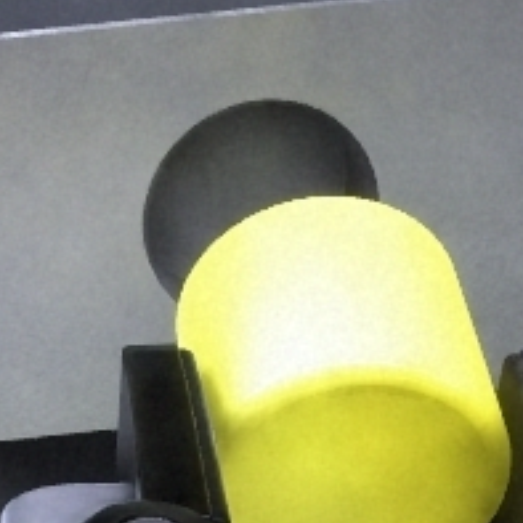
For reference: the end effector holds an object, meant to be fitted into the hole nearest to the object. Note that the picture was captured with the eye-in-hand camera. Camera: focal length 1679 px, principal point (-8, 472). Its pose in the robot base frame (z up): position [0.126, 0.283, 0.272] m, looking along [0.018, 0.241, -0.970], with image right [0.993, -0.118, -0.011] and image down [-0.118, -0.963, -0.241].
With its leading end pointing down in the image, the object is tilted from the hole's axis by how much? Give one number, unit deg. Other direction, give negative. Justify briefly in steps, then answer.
Leading end at (316, 316)
20 mm back along its center line: (341, 430)
If it were straight, that would be at (363, 386)
The difference has a component of 46.6 px down in the image
At about 9.22 px/mm, that's 46.6 / 9.22 = 5.1 mm
Its back end leans asin(5.1 / 20) = 15° that way, so its leading end points up in the image
Answer: -15
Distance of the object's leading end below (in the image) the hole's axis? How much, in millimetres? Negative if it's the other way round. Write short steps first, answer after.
Leading end at (316, 316), hole at (261, 218)
Gap along the axis ≈ 45.9 mm
Pushed straight in, it lands at (236, 198)
Its miss has a component of 19.9 px up in the image
Scale that way ≈ 7.2 px/mm
Offset = 19.9 / 7.2 = 2.8 mm
Answer: -2.8
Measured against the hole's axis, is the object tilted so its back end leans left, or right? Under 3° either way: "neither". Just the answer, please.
left
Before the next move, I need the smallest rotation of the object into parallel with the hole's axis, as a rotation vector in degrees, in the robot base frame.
[-14, 5, 4]
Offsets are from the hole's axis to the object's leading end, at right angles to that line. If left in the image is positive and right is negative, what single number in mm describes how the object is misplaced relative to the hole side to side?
+3.5 mm
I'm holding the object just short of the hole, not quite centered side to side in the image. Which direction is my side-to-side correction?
Rightward.
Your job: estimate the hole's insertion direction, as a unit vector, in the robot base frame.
[0.01, 0.64, -0.77]
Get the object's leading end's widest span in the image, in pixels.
285
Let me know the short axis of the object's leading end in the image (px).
226
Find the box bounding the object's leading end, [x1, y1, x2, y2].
[176, 195, 458, 425]
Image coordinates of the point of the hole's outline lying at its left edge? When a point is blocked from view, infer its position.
(142, 220)
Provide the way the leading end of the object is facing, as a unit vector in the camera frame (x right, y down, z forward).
[0.02, -0.64, 0.76]
